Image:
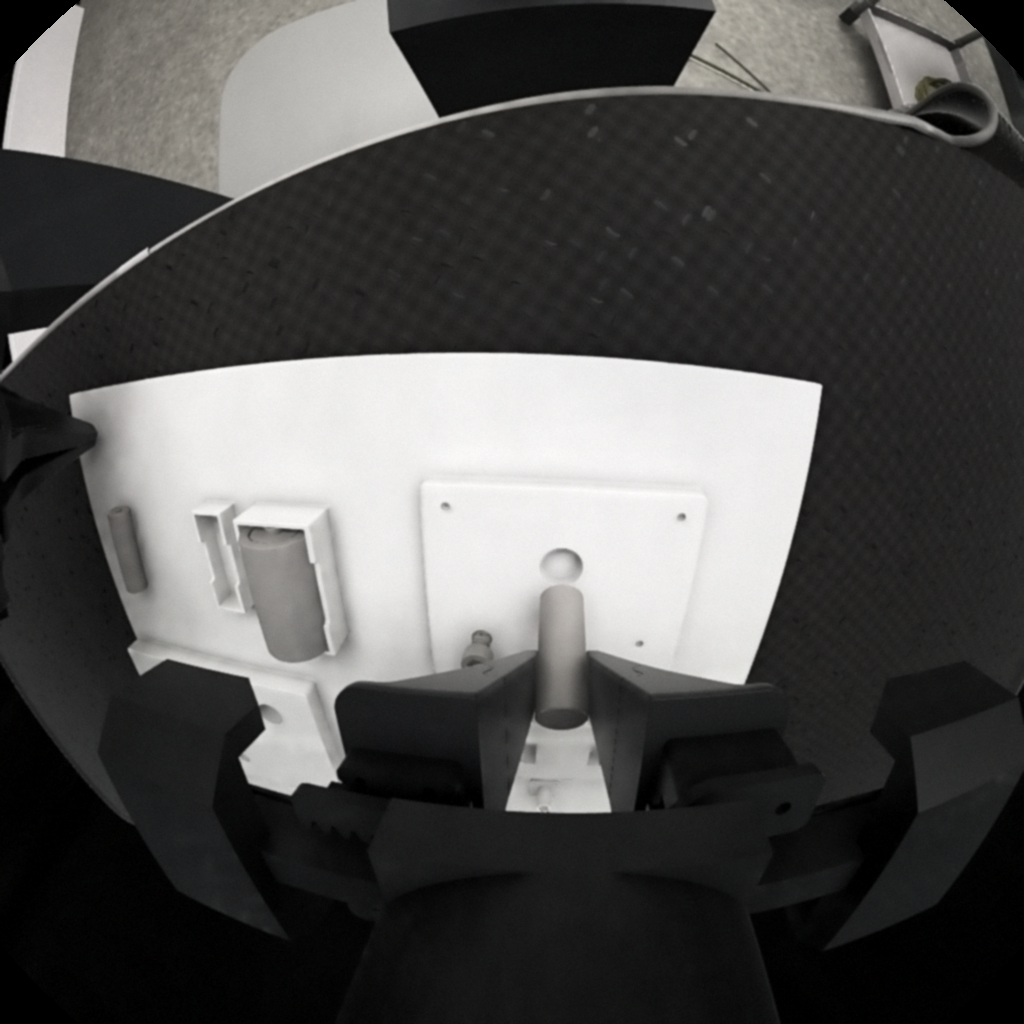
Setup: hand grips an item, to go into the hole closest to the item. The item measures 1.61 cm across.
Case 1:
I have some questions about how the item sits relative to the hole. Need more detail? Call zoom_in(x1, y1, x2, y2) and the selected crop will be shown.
zoom_in(400, 470, 700, 770)
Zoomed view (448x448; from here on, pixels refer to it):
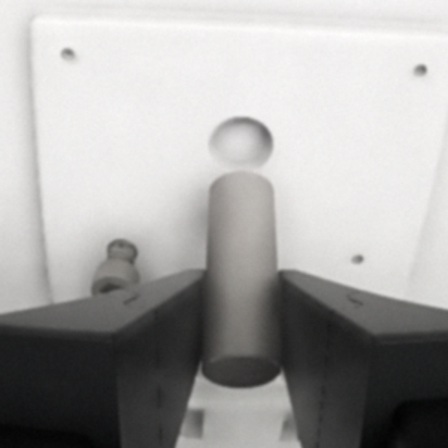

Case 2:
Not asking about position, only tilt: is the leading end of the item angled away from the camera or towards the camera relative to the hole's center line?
towards

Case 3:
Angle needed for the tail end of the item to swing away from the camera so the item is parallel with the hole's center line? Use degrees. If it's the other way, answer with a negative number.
-16

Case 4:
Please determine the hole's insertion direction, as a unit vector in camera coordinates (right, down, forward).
[0.07, -0.38, 0.92]

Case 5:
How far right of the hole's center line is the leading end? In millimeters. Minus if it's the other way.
-0.4

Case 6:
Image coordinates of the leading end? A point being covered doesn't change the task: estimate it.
[241, 191]

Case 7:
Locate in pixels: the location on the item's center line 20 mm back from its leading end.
[241, 257]

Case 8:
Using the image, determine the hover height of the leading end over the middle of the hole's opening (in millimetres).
17.1

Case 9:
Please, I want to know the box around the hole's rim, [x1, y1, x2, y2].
[208, 117, 272, 173]

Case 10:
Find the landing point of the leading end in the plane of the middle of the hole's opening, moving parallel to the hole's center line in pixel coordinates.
[239, 156]

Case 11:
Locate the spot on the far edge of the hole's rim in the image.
[242, 173]

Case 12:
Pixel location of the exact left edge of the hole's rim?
[208, 147]

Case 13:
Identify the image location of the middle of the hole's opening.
[240, 145]

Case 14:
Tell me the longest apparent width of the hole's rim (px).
65

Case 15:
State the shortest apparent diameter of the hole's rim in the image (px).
56

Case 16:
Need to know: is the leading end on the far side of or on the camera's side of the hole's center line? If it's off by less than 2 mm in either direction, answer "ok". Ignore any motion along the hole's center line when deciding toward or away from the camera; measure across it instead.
far side

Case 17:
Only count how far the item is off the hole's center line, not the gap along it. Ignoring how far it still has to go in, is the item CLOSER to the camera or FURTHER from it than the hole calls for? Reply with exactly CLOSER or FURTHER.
FURTHER

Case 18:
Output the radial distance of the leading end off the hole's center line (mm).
3.3
